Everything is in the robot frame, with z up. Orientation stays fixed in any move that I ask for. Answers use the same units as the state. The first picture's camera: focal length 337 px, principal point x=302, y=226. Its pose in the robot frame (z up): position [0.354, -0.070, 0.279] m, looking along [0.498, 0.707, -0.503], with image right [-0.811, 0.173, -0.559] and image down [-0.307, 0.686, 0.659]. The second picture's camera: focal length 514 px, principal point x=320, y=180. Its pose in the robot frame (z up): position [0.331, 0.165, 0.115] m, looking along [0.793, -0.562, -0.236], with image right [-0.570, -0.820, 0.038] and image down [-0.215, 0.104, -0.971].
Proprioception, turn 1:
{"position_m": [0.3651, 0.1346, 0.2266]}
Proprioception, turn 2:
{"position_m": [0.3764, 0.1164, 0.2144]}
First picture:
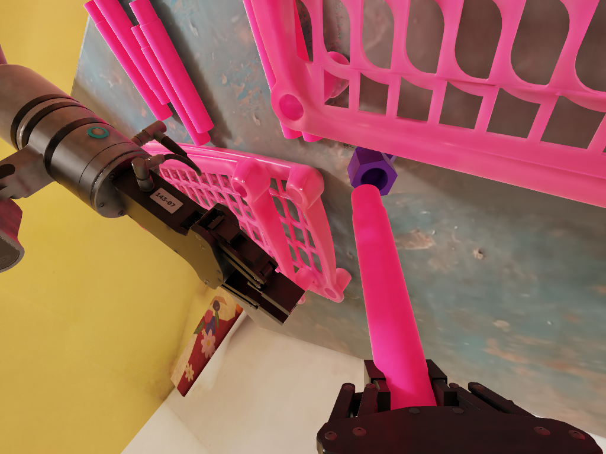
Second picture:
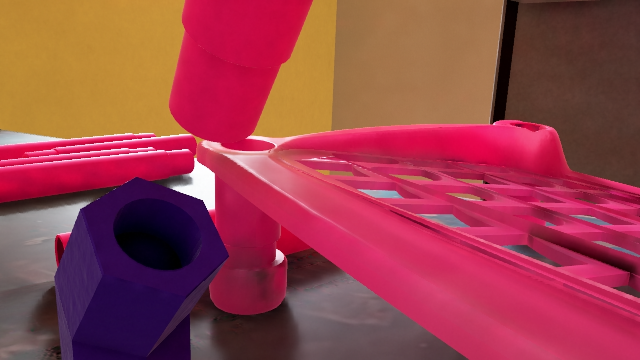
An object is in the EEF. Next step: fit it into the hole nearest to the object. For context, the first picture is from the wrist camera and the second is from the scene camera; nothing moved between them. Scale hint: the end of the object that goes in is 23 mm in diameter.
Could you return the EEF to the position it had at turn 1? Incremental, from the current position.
[-0.0113, 0.0182, 0.0122]

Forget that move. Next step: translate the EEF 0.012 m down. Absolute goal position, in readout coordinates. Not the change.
[0.3764, 0.1164, 0.2024]
